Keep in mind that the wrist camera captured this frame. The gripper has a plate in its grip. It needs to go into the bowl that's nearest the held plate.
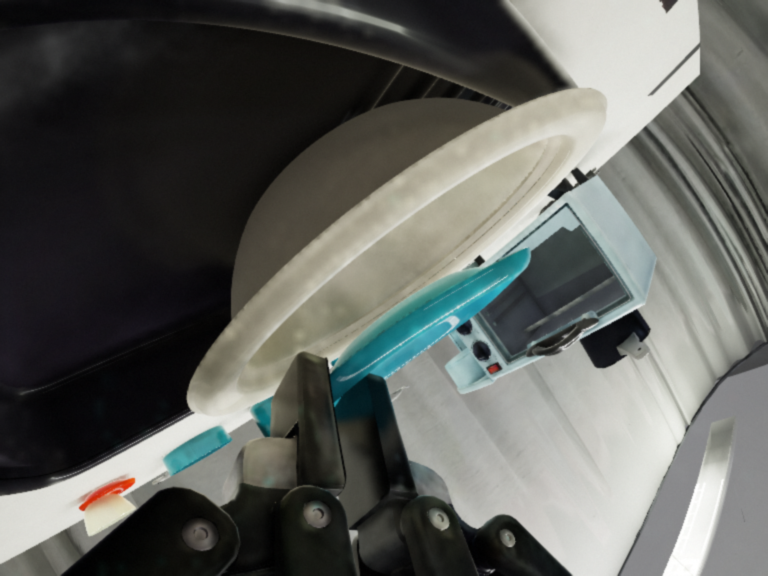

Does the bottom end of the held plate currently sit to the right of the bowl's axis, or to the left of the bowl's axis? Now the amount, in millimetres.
left, 13.4 mm

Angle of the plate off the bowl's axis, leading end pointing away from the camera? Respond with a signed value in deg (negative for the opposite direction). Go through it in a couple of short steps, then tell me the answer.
If it were straight, the plate would be seen about 87° from end-on
It's seen about 81° from end-on
Its tail end leans 87 - 81 = 6° nearer to the camera, so its leading end points further from the camera
Answer: 6
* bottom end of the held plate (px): (400, 320)
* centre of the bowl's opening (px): (420, 281)
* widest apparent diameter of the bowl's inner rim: 444 px
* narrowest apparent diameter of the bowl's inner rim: 70 px
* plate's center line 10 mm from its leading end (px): (416, 342)
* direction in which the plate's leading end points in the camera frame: [-0.57, -0.78, 0.26]
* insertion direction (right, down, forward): [-0.58, -0.80, 0.16]
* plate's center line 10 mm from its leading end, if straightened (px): (417, 342)
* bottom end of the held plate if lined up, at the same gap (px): (430, 295)
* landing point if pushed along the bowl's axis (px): (391, 306)
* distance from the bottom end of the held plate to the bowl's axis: 17.6 mm
